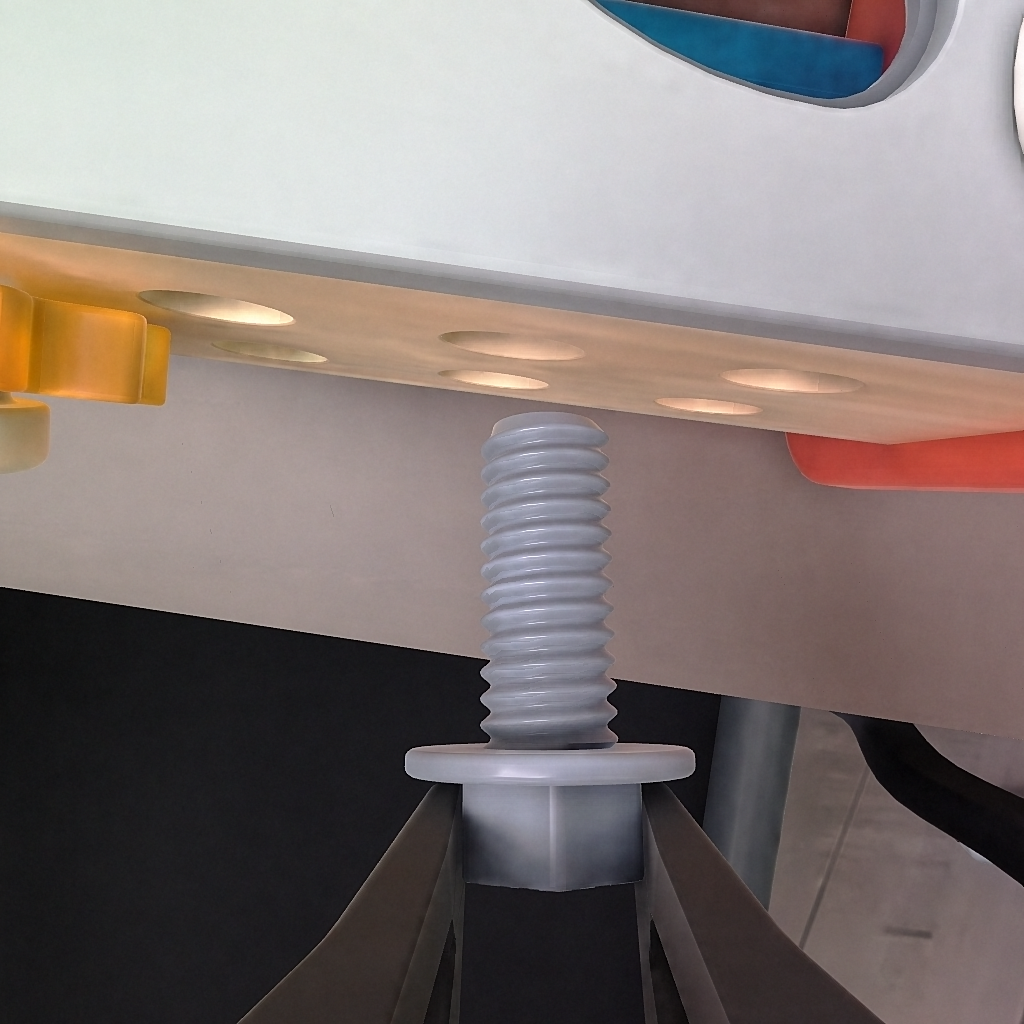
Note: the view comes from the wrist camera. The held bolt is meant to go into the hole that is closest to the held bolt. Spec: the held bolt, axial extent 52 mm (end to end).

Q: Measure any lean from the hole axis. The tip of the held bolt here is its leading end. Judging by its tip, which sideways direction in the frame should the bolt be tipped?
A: Right
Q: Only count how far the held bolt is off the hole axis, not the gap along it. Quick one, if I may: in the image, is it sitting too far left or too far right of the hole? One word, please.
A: right
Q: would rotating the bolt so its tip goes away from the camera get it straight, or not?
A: no
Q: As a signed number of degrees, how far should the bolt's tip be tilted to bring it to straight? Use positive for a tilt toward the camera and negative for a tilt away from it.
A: +13°
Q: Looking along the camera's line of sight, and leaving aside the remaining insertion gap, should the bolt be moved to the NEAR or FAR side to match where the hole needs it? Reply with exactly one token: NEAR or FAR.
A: NEAR
